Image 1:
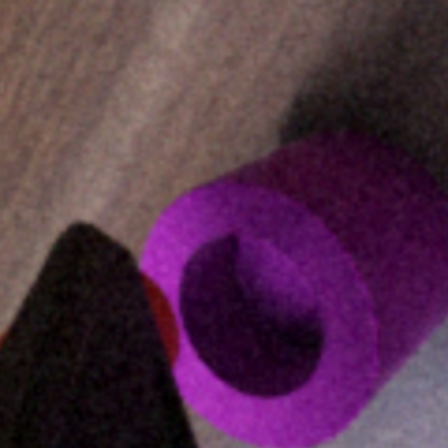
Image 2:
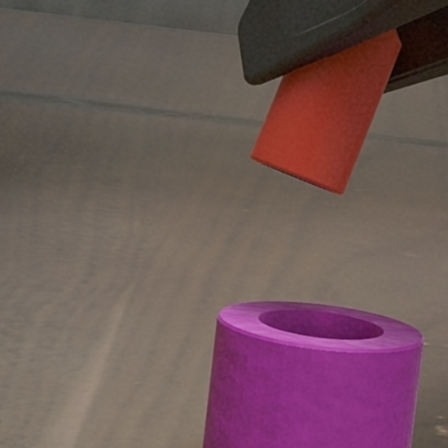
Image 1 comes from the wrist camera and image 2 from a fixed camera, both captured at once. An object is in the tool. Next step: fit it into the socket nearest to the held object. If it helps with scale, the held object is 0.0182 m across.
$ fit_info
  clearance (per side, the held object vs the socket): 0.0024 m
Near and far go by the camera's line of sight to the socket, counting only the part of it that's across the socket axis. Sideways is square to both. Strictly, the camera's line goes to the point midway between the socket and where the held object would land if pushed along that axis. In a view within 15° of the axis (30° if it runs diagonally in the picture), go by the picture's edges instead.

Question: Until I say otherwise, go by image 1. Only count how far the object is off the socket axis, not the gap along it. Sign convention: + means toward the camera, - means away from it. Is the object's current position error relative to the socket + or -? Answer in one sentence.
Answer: The error is -.
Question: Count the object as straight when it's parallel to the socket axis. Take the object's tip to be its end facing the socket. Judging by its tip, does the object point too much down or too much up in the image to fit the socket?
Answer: up
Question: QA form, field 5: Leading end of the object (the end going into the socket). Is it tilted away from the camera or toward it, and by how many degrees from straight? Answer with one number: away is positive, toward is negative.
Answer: 15°
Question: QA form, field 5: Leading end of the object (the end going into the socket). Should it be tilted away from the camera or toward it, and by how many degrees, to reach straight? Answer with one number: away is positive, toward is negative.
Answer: -15°
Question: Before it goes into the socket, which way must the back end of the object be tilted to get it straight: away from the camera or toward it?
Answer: The back end must be tilted 15° away from the camera.
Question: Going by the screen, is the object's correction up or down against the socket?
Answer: The correction is down on the screen.
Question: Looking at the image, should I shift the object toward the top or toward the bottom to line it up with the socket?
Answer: Shift it toward the bottom of the image.
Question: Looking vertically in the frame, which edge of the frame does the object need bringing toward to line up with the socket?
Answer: The bottom edge
